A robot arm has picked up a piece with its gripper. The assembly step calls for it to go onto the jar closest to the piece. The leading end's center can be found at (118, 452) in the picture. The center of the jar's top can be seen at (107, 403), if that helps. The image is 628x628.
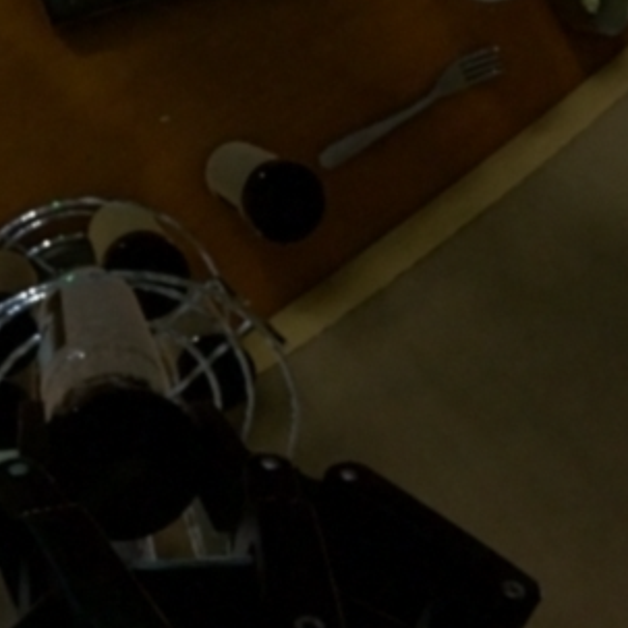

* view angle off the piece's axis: 24.3°
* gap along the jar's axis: 25.9 mm
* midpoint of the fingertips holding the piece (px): (115, 430)
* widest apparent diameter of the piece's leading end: 156 px
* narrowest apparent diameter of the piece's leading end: 142 px
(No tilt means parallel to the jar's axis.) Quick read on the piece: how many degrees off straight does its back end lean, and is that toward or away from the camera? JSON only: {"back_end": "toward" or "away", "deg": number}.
{"back_end": "toward", "deg": 13.8}
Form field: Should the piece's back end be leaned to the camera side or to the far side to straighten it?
The back end should be leaned 13.8° to the far side.
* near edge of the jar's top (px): (95, 346)
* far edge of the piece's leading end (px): (132, 519)
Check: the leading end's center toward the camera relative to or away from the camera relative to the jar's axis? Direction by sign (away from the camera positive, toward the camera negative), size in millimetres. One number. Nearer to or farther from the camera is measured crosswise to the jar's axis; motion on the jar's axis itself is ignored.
0.5
